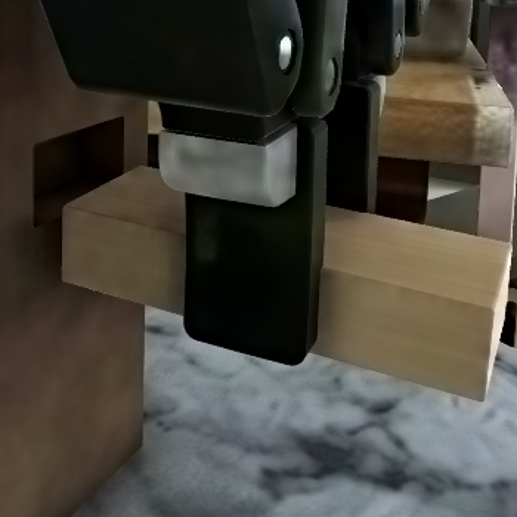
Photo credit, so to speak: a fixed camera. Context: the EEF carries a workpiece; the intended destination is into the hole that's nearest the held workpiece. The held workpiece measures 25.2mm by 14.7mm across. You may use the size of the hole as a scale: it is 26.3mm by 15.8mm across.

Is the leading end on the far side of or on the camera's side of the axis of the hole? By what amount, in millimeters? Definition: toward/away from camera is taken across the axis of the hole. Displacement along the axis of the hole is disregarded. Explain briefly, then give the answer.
Leading end at (102, 218), hole at (82, 167)
Gap along the axis ≈ 5.5 mm
Pushed straight in, it lands at (80, 213)
Its miss has a component of 11.0 px away from the camera
Scale that way ≈ 3.17 px/mm
Offset = 11.0 / 3.17 = 3.5 mm
Answer: Far side, 3.5 mm
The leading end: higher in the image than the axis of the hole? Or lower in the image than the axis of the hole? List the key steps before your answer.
Leading end at (102, 218), hole at (82, 167)
Gap along the axis ≈ 5.5 mm
Pushed straight in, it lands at (80, 213)
Its miss has a component of 44.9 px down in the image
Scale that way ≈ 5.26 px/mm
Offset = 44.9 / 5.26 = 8.5 mm
Answer: Lower
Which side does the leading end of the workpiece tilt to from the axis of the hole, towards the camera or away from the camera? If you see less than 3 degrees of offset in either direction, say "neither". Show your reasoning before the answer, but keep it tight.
If it were straight, the workpiece would be seen about 54° from end-on
It's seen about 58° from end-on
Its back end leans 58 - 54 = 4° away from the camera, so its leading end points towards the camera
Answer: Towards
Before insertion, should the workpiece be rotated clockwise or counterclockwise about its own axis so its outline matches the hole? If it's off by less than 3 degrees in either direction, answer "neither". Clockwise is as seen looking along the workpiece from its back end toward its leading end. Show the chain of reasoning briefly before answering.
Across its leading end, its midline runs from (102, 254) to (103, 182)
Matched to the hole, that would run from (101, 254) to (104, 182)
So it's rolled about 1° counterclockwise
Answer: neither
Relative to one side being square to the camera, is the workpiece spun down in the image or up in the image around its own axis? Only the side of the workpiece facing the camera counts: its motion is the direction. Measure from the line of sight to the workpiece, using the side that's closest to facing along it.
Down
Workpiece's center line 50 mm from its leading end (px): (347, 279)
